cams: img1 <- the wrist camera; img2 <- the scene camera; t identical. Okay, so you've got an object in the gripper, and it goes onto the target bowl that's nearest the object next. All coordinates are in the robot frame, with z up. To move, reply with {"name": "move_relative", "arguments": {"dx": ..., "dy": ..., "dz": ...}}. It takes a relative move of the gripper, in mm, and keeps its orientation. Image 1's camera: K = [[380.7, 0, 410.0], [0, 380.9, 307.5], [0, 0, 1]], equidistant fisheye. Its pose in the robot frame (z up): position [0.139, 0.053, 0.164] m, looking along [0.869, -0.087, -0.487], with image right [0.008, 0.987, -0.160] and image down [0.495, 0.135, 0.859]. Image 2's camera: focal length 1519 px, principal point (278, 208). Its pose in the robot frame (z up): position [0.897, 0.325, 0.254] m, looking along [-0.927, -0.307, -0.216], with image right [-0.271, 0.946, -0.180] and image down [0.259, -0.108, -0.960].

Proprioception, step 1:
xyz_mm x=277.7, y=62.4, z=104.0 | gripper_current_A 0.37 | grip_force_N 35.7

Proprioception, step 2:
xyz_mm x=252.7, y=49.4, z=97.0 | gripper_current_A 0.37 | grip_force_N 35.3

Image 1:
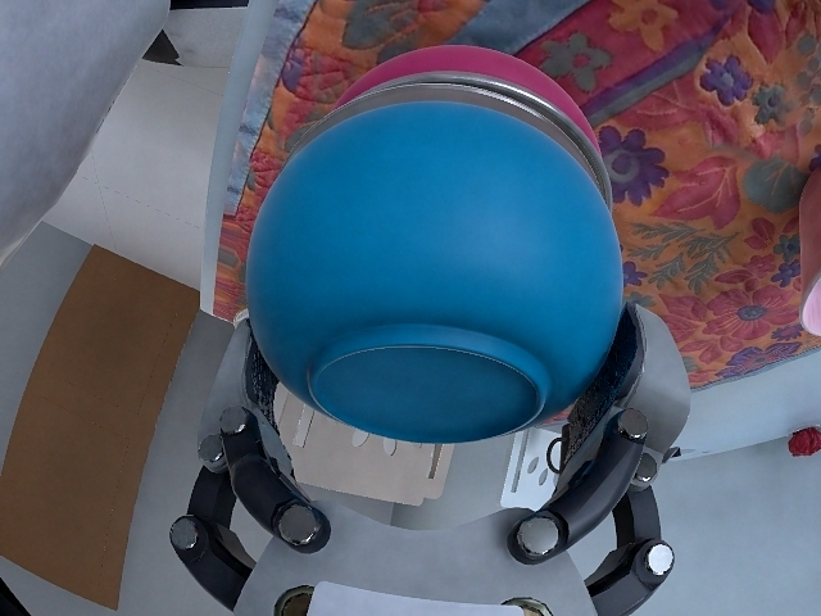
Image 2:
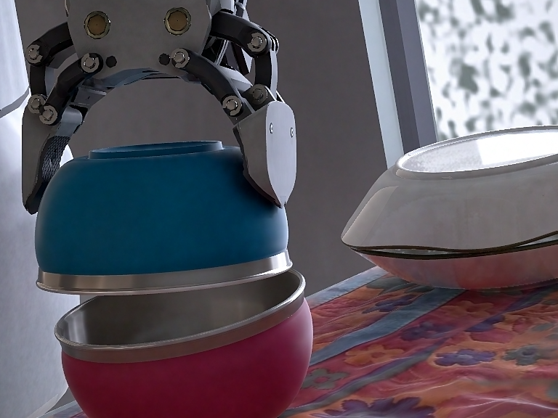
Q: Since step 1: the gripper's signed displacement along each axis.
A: x=-25.0, y=-13.0, z=-7.0
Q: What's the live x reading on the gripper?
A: 252.7 mm
